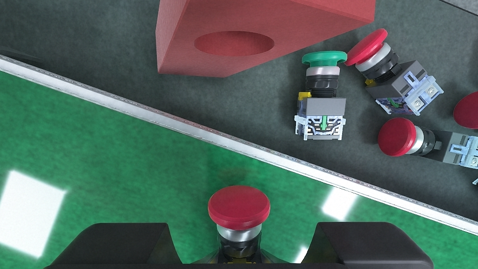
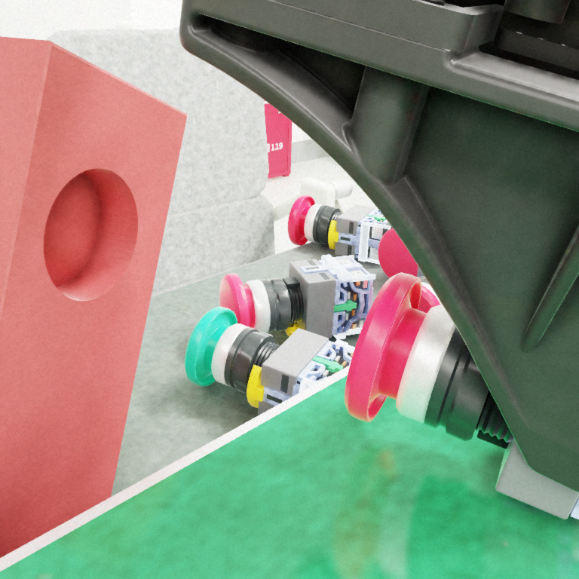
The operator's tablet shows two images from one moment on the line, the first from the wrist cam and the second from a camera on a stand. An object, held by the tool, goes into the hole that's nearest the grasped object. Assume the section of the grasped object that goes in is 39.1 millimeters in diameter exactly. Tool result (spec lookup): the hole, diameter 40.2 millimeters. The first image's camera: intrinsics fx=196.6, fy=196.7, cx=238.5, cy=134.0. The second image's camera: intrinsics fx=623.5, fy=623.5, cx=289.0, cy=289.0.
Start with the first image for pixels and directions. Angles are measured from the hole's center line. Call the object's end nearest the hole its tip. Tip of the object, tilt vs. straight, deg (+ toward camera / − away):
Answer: 6.5°
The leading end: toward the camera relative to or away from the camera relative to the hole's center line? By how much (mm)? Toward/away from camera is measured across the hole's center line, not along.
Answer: Away, 12.7 mm
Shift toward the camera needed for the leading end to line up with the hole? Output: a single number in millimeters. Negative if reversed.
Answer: 12.7
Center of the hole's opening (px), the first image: (234, 46)
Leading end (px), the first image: (238, 197)
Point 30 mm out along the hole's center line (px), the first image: (234, 106)
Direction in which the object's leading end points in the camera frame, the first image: [-0.01, -0.97, -0.25]
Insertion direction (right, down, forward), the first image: [0.00, -0.99, -0.14]
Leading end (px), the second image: (366, 339)
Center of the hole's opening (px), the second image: (95, 235)
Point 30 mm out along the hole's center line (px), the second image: (177, 255)
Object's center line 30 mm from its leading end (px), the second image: (481, 381)
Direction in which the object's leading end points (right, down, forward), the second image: [-0.89, -0.31, 0.33]
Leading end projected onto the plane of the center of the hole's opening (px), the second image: (104, 271)
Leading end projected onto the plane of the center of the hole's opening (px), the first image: (238, 52)
